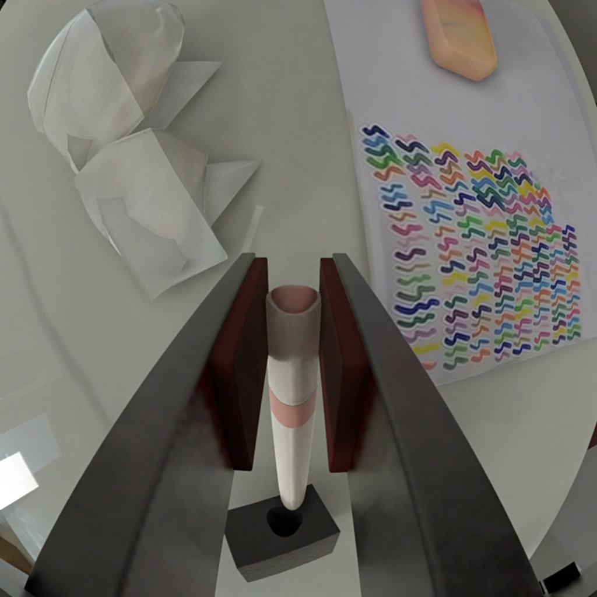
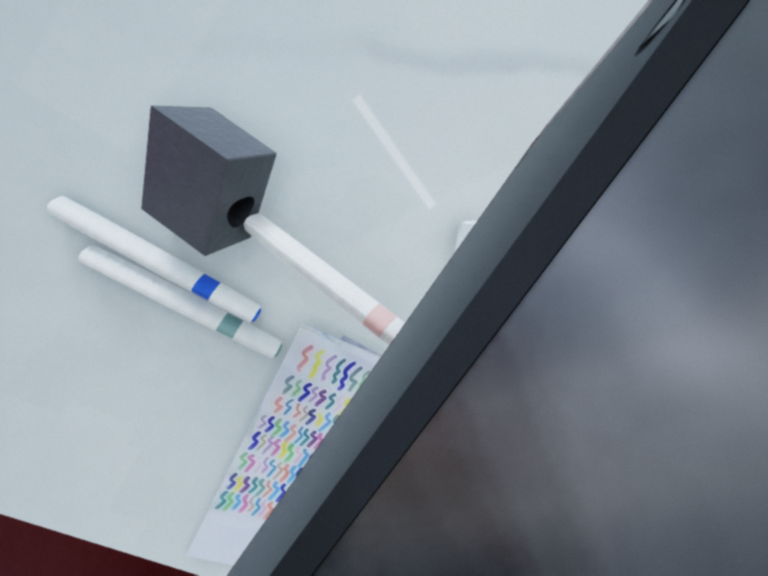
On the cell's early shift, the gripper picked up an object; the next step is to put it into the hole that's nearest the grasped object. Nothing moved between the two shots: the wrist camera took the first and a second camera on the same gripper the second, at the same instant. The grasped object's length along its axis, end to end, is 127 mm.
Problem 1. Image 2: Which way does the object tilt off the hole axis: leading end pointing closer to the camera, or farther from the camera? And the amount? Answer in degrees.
6.3° farther

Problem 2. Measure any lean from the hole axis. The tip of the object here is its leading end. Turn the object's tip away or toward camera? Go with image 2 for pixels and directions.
toward

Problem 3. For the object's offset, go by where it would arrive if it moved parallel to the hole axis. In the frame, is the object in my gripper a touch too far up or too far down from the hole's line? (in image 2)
down

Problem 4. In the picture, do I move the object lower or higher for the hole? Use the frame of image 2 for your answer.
Move it higher in the picture.

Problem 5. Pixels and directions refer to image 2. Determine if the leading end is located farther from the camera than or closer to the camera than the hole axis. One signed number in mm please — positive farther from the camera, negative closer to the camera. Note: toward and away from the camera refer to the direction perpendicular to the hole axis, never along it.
+12.8
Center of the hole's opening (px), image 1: [284, 520]
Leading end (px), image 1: [292, 499]
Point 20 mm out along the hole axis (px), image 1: [283, 505]
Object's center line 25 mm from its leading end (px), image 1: [292, 482]
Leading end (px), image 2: [251, 221]
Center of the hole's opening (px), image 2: [240, 211]
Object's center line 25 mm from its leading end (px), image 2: [284, 247]
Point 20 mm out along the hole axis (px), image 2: [271, 233]
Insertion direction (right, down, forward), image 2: [-0.81, -0.58, 0.09]
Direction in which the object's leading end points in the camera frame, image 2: [-0.78, -0.59, 0.20]
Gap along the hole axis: 1.2 mm
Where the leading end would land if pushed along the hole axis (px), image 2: [249, 220]
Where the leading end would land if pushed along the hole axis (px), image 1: [292, 500]
